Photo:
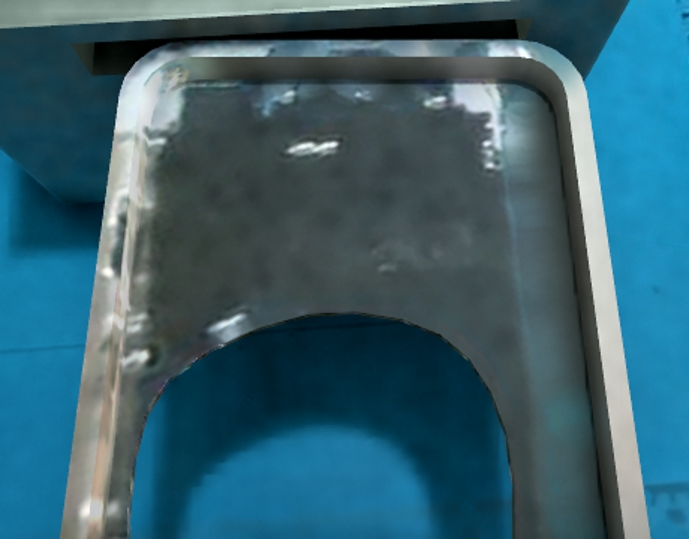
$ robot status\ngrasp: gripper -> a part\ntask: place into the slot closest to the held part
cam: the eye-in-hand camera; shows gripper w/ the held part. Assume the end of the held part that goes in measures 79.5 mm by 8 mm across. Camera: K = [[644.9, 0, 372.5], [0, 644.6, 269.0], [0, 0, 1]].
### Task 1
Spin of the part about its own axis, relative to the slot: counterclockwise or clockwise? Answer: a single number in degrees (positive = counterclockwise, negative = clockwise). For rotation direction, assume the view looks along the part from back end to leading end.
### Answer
0
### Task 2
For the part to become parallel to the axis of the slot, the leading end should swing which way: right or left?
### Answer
left
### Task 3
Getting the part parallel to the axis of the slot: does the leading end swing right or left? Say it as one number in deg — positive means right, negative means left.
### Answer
-3
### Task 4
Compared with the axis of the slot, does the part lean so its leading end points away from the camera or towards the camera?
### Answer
away
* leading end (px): [354, 54]
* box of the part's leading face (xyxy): [159, 39, 547, 68]
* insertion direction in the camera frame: [-0.07, -0.95, 0.30]
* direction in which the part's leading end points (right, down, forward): [-0.01, -0.94, 0.33]
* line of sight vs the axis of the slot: 54°
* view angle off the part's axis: 52°
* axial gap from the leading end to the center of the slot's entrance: 2.0 mm
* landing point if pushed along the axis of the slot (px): [353, 45]
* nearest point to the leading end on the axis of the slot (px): [306, 57]
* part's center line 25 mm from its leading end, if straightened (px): [364, 179]
